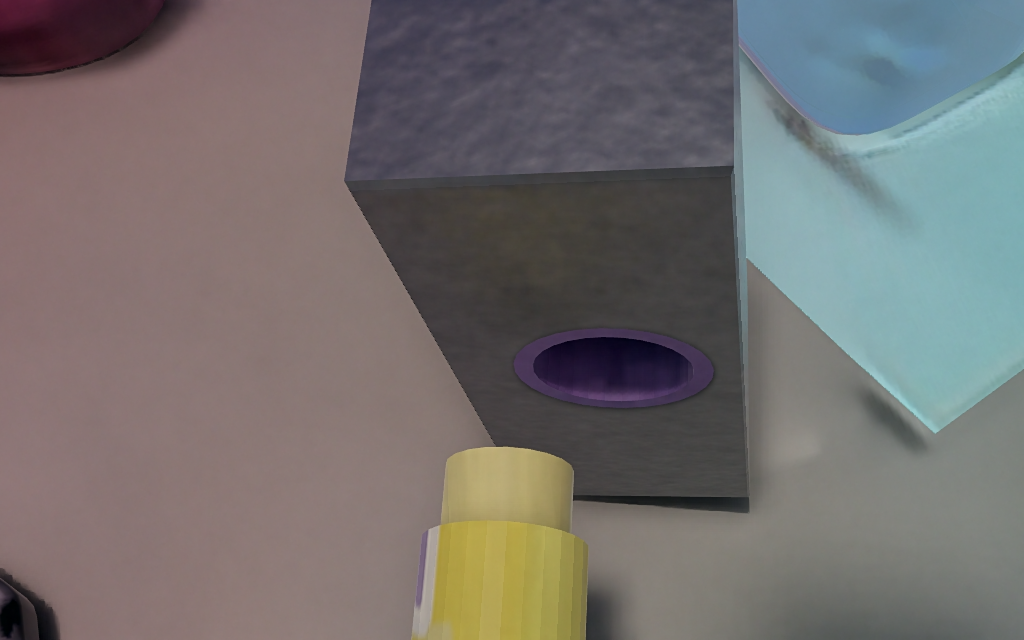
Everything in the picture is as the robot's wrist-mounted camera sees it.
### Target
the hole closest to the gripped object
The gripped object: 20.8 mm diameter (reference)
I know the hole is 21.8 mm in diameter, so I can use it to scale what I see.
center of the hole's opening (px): (612,370)
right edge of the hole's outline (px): (693,375)
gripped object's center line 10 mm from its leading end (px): (504,545)
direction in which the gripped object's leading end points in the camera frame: [0.06, -0.90, 0.43]
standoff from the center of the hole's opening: 16.2 mm
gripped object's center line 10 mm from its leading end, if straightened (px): (503,545)
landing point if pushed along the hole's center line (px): (518,352)
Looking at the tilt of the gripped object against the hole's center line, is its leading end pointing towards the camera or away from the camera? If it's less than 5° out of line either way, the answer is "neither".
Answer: neither
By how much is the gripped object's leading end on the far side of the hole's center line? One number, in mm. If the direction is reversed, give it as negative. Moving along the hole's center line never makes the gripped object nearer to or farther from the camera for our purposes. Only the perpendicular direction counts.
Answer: -4.4
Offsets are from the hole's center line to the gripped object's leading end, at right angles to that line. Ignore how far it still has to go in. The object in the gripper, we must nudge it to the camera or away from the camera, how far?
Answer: Away from the camera, 4.4 mm.
